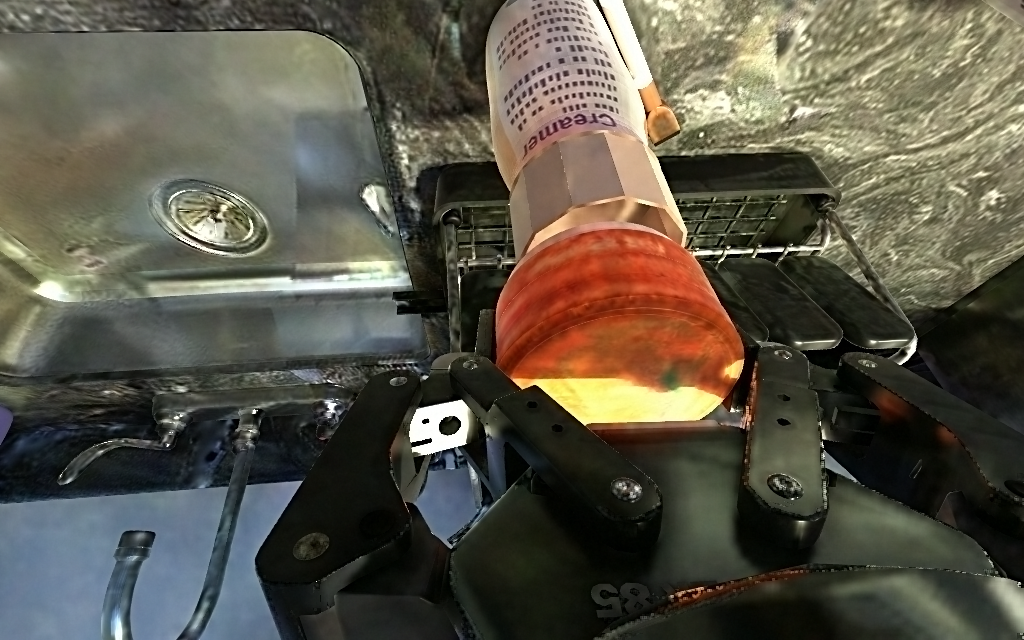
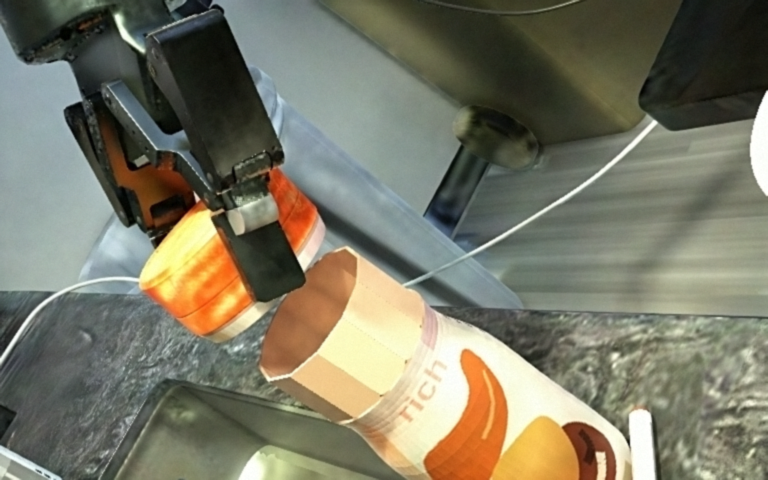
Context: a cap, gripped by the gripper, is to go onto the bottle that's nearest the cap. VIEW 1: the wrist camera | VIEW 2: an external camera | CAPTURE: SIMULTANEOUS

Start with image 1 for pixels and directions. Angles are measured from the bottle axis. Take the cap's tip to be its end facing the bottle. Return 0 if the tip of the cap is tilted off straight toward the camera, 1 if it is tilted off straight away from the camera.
1

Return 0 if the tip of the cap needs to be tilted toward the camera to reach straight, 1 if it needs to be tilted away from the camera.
0

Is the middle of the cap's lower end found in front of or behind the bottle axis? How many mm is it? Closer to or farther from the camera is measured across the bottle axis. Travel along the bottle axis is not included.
4 mm in front

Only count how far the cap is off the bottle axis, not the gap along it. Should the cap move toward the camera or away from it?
away

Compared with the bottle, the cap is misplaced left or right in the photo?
Left
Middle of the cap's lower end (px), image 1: (595, 301)
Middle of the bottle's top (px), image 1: (600, 262)
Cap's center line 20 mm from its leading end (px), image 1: (605, 344)
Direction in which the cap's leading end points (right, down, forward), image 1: [-0.02, -0.72, 0.69]
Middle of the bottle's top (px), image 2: (308, 312)
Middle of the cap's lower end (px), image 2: (267, 281)
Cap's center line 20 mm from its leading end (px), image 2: (232, 248)
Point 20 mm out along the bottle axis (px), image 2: (270, 286)
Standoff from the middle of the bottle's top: 20 mm
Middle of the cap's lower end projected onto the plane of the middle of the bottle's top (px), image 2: (305, 306)
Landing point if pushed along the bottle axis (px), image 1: (585, 258)

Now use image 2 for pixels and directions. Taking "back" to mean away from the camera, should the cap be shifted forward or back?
forward

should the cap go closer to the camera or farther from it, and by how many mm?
closer to the camera, 7 mm

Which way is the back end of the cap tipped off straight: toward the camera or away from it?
The back end is tipped away from the camera.

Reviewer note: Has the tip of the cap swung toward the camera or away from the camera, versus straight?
The tip has swung 6° toward the camera.

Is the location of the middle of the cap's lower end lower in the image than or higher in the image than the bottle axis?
Higher
